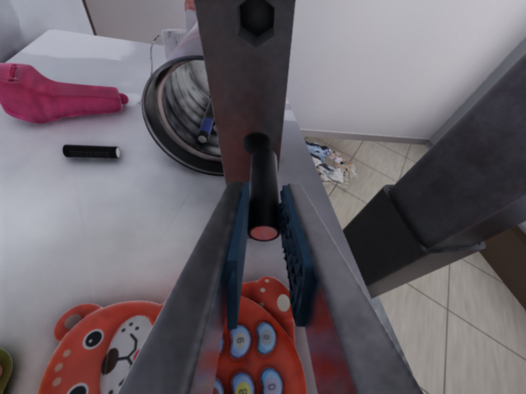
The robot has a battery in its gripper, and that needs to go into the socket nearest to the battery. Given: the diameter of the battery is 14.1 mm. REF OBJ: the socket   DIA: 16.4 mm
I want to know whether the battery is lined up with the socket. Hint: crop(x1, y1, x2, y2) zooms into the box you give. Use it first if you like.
crop(180, 90, 340, 250)
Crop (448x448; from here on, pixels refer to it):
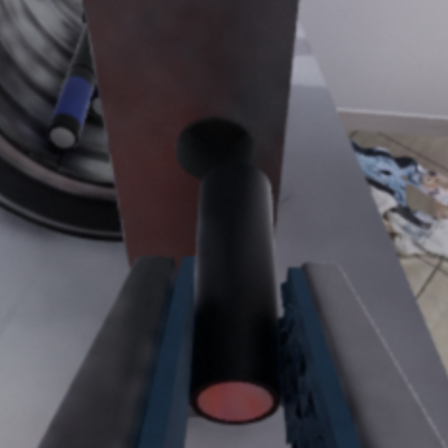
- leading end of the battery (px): (235, 184)
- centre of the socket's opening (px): (215, 151)
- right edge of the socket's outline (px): (255, 153)
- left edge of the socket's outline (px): (175, 149)
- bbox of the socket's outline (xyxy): [175, 117, 255, 182]
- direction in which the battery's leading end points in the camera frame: [0.00, -0.76, 0.65]
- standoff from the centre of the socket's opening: 7.4 mm
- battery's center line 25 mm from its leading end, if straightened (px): (233, 278)
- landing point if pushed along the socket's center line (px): (236, 161)
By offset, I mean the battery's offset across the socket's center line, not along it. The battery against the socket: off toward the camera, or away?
away
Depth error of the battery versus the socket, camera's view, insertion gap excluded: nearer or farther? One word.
farther
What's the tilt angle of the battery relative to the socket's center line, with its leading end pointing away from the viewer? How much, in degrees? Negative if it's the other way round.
1.6
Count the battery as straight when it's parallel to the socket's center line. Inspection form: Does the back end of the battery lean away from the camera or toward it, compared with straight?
The back end leans 1.6° toward the camera.
